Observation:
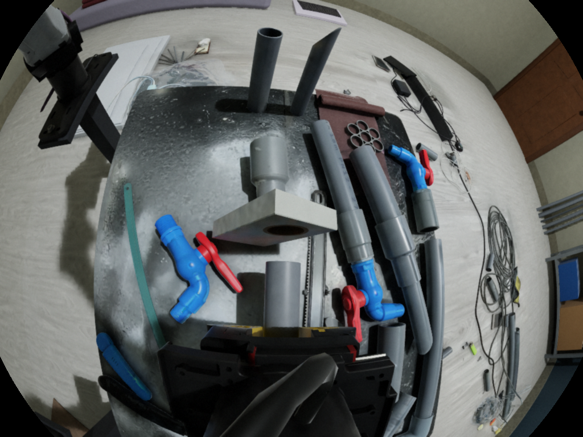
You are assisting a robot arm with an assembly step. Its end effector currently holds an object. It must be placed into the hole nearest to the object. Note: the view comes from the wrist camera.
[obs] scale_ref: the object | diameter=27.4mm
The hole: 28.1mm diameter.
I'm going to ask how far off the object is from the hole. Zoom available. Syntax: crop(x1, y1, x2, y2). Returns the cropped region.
crop(200, 200, 360, 360)
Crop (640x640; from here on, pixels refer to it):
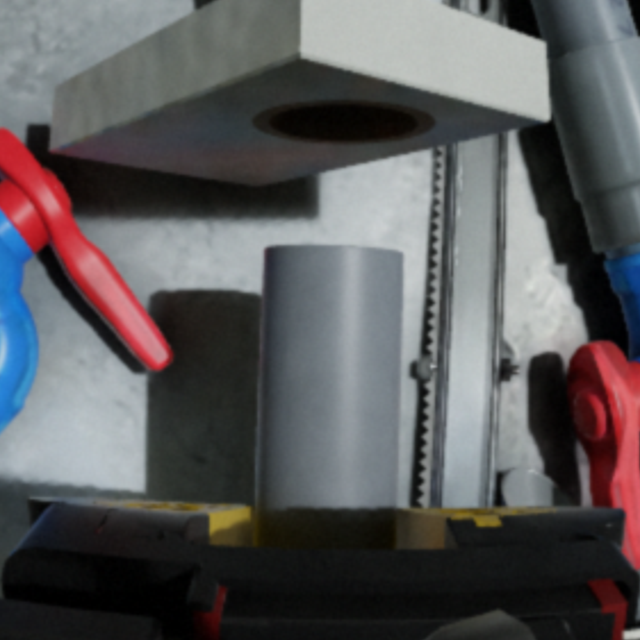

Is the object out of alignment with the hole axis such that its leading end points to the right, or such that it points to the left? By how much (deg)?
Right, 2°

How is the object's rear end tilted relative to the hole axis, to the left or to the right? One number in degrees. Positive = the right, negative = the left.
-2

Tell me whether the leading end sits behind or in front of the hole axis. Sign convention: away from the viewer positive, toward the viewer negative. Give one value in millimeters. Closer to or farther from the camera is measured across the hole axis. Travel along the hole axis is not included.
12.6

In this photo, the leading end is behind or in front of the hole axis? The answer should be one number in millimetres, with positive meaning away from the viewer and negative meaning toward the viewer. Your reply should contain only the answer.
12.6

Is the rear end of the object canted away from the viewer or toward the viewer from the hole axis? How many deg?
Away, 1°

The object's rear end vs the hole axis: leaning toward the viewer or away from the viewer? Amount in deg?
Away, 1°

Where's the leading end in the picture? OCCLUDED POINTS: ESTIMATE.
(334, 250)

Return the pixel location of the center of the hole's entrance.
(343, 124)

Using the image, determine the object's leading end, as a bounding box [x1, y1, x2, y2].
[264, 244, 404, 256]

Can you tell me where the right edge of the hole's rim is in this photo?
(418, 124)

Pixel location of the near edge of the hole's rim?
(344, 104)

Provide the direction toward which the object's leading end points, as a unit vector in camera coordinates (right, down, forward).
[0.03, -0.96, 0.28]

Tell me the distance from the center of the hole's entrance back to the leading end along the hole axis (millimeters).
22.5 mm

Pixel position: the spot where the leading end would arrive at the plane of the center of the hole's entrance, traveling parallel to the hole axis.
(334, 139)

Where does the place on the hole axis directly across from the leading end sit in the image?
(342, 243)
